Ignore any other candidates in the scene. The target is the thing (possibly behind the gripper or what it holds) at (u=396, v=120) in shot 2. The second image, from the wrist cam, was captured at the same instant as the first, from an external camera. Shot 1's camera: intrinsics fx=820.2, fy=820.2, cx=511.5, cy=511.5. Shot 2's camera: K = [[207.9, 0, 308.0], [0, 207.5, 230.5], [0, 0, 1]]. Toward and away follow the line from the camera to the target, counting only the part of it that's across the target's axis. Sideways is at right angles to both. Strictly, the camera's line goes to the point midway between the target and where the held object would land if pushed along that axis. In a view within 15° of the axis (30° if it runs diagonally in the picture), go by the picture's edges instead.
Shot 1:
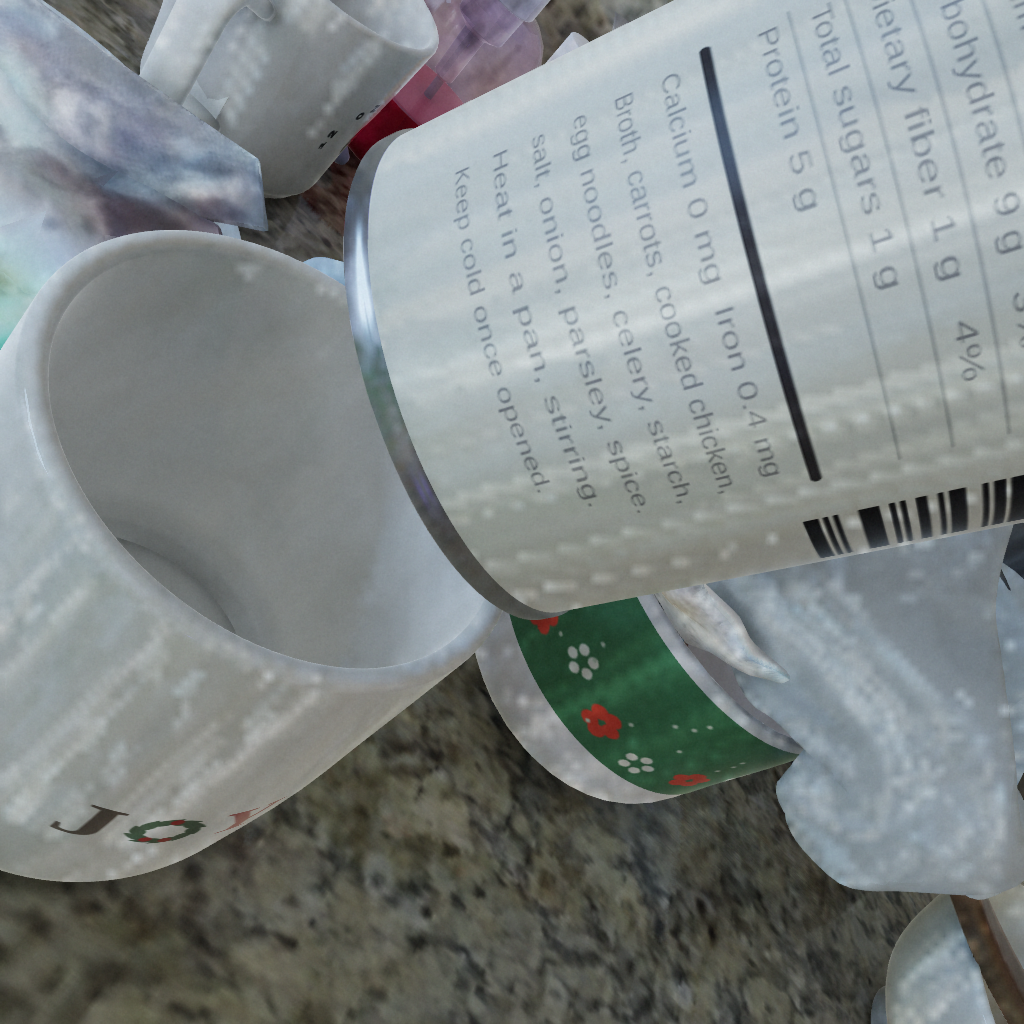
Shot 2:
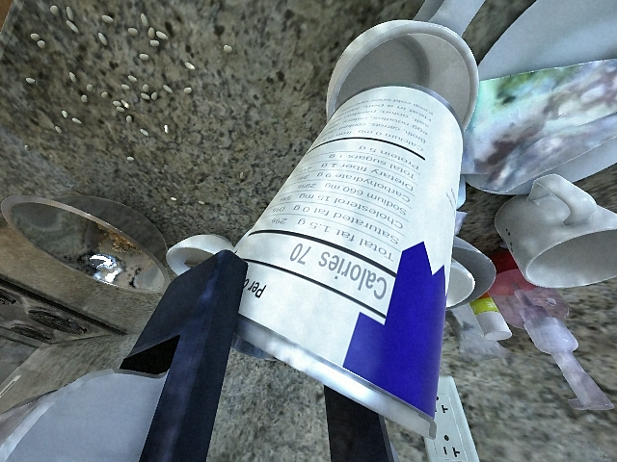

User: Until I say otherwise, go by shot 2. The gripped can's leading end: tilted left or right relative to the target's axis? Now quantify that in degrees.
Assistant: right, 23°

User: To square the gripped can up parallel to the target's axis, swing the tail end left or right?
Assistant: right

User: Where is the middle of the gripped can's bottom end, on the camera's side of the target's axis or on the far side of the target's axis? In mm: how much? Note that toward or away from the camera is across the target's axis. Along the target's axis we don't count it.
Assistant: far side, 4 mm

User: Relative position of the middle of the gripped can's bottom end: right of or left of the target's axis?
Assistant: left

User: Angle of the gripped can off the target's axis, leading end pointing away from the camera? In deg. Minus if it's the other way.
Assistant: -1

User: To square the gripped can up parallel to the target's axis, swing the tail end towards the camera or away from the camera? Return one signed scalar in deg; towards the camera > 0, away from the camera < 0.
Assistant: 1
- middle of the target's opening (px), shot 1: [318, 437]
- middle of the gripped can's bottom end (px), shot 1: [493, 381]
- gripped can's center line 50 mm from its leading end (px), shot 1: [828, 271]
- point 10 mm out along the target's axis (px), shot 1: [351, 402]
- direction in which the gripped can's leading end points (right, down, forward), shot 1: [-0.89, 0.22, 0.40]
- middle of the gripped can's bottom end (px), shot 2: [384, 155]
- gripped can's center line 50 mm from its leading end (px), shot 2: [358, 219]
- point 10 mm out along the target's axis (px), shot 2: [399, 125]
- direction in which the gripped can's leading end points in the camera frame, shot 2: [0.42, -0.77, 0.48]
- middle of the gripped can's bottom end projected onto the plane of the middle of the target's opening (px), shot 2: [378, 139]
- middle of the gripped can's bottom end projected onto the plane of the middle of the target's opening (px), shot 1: [390, 476]

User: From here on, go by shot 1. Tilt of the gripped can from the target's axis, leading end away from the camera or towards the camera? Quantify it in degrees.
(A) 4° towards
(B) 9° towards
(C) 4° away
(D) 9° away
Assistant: A

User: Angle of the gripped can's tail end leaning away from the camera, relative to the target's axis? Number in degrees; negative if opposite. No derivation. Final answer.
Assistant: 4
